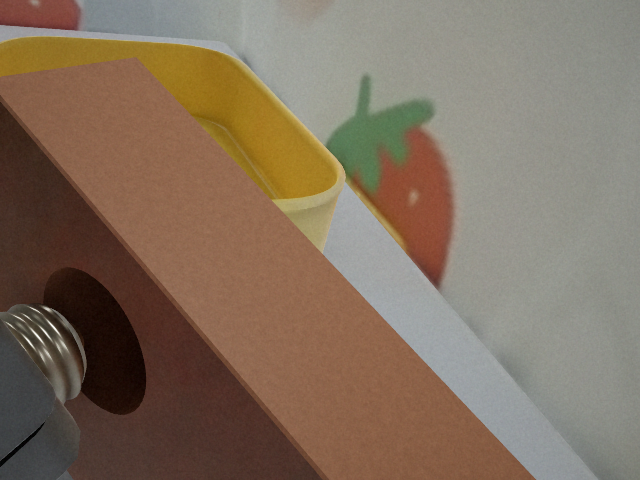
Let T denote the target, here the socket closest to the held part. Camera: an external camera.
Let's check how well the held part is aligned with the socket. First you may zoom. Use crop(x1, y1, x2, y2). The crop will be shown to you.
crop(0, 190, 290, 480)
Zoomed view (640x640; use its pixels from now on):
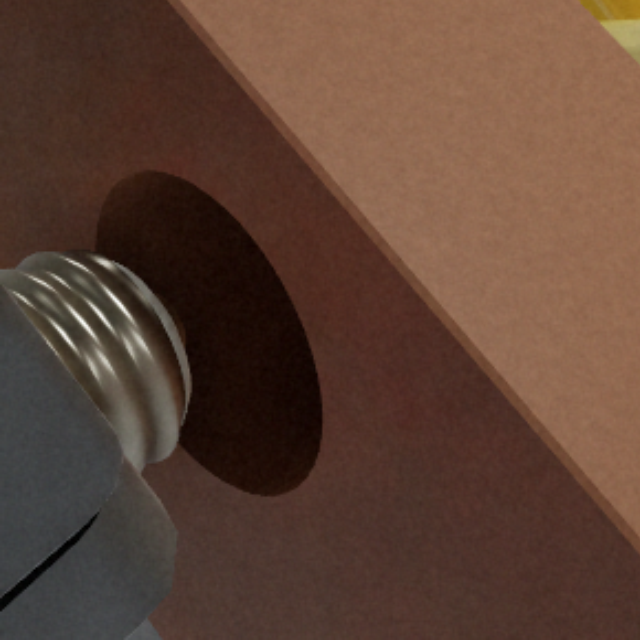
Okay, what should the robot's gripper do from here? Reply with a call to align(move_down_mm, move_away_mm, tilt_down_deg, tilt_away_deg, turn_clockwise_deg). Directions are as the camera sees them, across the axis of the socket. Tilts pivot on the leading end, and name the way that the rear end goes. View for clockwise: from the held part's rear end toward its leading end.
align(3.1, -4.6, -2, -2, 0)
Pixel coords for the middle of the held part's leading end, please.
[170, 319]
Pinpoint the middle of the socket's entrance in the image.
[203, 336]
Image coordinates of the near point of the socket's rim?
[289, 295]
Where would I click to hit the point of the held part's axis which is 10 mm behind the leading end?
[85, 365]
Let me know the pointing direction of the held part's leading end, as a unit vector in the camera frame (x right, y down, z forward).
[0.60, -0.36, 0.72]
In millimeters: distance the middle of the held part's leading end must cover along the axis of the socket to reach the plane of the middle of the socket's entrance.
0 mm
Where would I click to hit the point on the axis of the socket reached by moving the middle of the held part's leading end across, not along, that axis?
[202, 337]
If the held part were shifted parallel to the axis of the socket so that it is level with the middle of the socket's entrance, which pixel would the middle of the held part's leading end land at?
[170, 319]
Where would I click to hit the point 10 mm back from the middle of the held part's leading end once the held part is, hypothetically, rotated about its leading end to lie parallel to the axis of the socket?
[85, 361]
